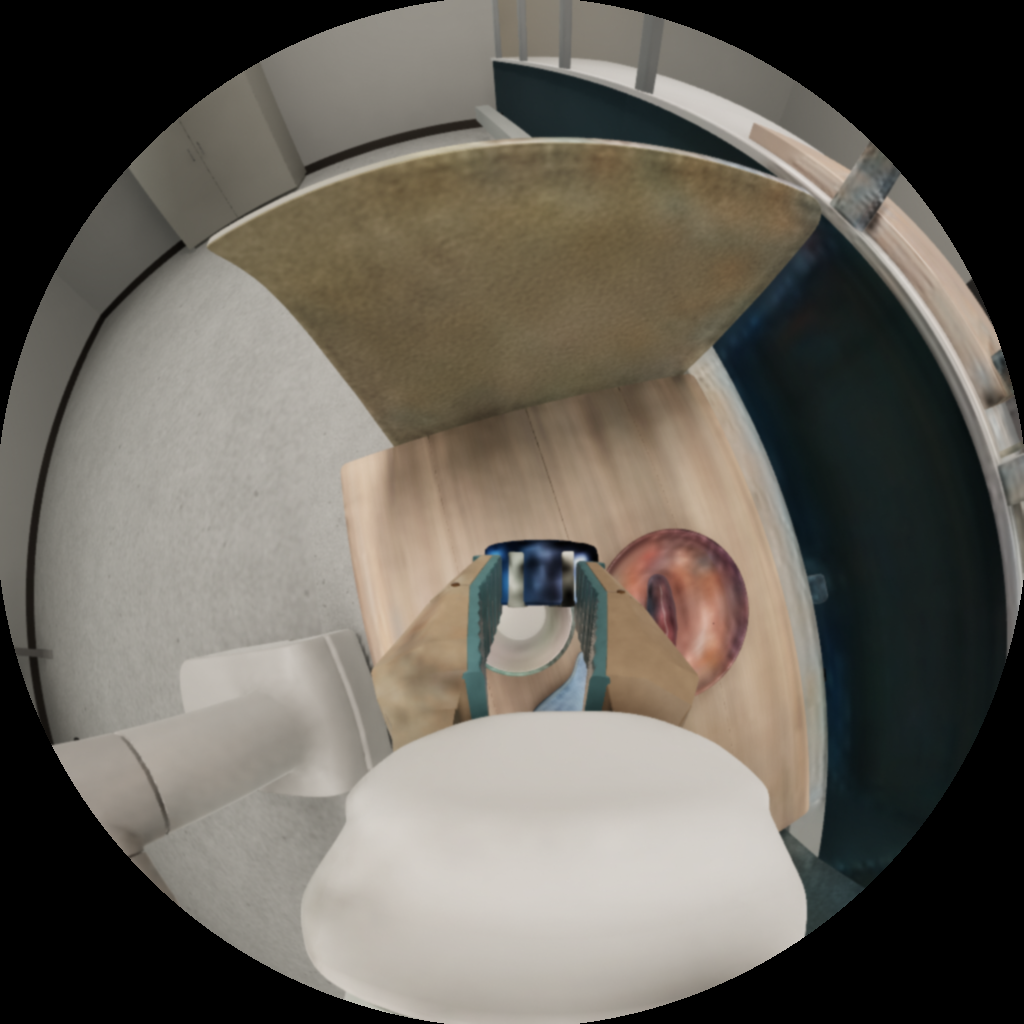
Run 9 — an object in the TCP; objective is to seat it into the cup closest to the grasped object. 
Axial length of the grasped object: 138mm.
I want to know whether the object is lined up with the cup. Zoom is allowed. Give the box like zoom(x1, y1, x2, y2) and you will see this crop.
zoom(430, 480, 680, 730)
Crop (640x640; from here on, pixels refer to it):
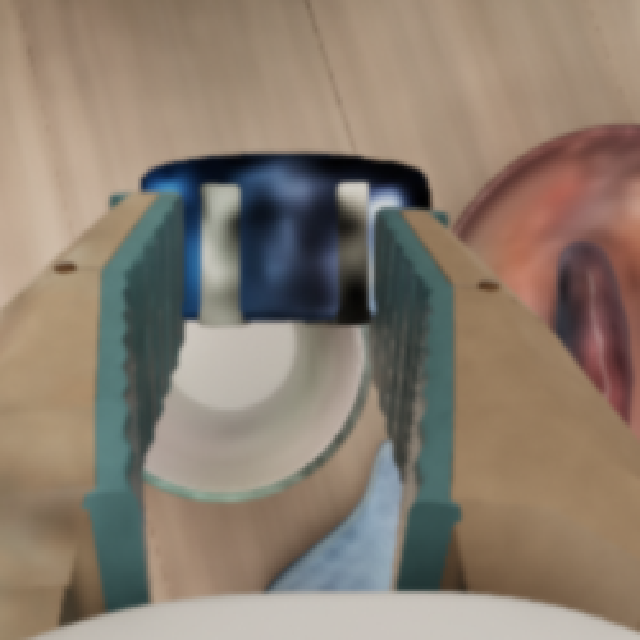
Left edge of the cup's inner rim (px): x=79, y=354
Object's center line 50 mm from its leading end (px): x=277, y=266
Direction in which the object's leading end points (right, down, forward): [0.06, 0.26, 0.96]
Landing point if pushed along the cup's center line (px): x=274, y=277
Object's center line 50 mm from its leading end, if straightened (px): x=280, y=269

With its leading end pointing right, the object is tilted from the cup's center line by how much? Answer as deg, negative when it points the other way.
1.0

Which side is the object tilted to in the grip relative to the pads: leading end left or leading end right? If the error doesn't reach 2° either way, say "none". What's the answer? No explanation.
none

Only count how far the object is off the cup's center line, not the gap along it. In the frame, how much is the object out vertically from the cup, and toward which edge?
27.2 mm, toward the top edge

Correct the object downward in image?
Yes
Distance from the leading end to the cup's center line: 32.7 mm
